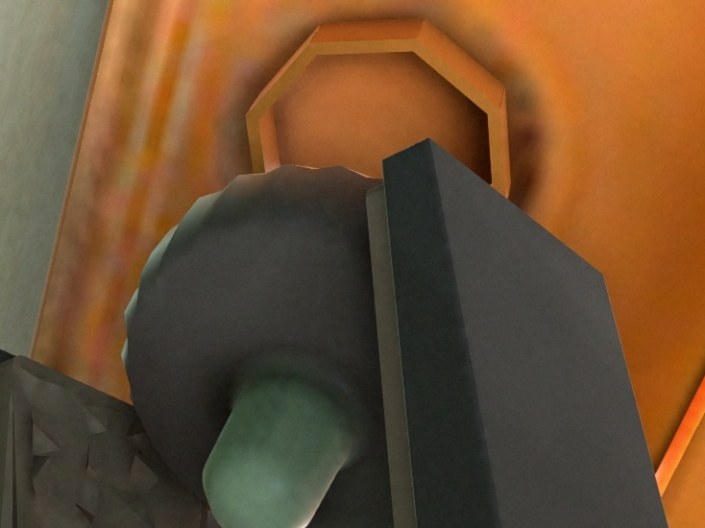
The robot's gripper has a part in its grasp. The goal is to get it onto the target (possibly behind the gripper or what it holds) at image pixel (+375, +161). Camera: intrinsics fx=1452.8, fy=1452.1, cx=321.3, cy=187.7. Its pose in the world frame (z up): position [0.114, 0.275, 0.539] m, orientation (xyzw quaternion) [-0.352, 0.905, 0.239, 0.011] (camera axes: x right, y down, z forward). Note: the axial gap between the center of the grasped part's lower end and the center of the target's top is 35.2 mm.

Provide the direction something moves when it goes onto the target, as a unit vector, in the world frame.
[0.00, 0.00, -1.00]

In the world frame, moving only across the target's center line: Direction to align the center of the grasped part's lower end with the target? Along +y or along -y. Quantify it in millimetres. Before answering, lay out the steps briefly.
Move right ≈ -2.6 mm, along [-0.92, -0.39, 0.00]
Move to the far side ≈ -0.7 mm, along [-0.39, 0.92, 0.00]
y: -2.6 × -0.39 + -0.7 × 0.92 = 0.4 mm
So: +y, 0.4 mm

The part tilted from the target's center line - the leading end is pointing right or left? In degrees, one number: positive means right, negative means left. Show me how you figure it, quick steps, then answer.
Leading end at [339, 337]
20 mm back along its center line: [266, 475]
If it were straight, that would be at [294, 470]
The difference has a component of 24.3 px left
At about 12.86 px/mm, that's 24.3 / 12.86 = 1.9 mm
Its tail end leans asin(1.9 / 20) = 5° that way, so its leading end points right
So: 5

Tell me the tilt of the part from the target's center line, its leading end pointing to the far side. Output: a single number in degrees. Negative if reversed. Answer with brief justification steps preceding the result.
If it were straight, the part would be seen about 33° from end-on
It's seen about 37° from end-on
Its tail end leans 37 - 33 = 4° to the far side, so its leading end points to the near side
So: -4

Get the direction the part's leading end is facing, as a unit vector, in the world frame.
[-0.06, -0.11, -0.99]

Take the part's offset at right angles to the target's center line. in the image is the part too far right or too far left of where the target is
too far right

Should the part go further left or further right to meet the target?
left

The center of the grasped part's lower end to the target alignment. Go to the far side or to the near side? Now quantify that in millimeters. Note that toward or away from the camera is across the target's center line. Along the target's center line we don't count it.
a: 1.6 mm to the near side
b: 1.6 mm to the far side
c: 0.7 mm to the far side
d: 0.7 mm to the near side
d

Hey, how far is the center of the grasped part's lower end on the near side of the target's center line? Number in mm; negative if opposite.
-0.7

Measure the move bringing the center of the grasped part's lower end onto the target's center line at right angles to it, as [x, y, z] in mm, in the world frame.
[2.7, 0.4, 0.0]

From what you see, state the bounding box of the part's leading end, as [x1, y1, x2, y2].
[154, 158, 538, 498]

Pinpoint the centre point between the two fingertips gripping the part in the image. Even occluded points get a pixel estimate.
[274, 330]

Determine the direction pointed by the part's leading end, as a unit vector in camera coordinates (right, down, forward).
[0.30, -0.45, 0.84]

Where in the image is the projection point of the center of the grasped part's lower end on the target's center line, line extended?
[314, 321]

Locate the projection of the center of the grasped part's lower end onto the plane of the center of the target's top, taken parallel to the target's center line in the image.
[395, 174]

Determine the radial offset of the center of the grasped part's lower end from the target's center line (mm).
2.7 mm
